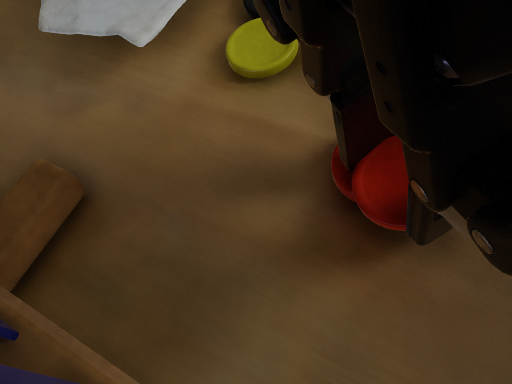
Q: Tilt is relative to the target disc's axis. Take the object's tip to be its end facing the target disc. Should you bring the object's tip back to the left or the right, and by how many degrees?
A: The left, 8°
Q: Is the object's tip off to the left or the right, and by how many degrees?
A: The right, 8°
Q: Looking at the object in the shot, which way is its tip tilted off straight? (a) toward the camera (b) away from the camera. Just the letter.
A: b
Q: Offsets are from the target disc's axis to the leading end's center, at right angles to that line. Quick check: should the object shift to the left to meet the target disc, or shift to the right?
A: It should shift to the left.
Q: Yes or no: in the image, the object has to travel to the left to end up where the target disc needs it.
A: Yes
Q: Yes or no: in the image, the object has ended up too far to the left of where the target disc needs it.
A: No
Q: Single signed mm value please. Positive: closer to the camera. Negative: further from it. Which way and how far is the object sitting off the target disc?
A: 11.4
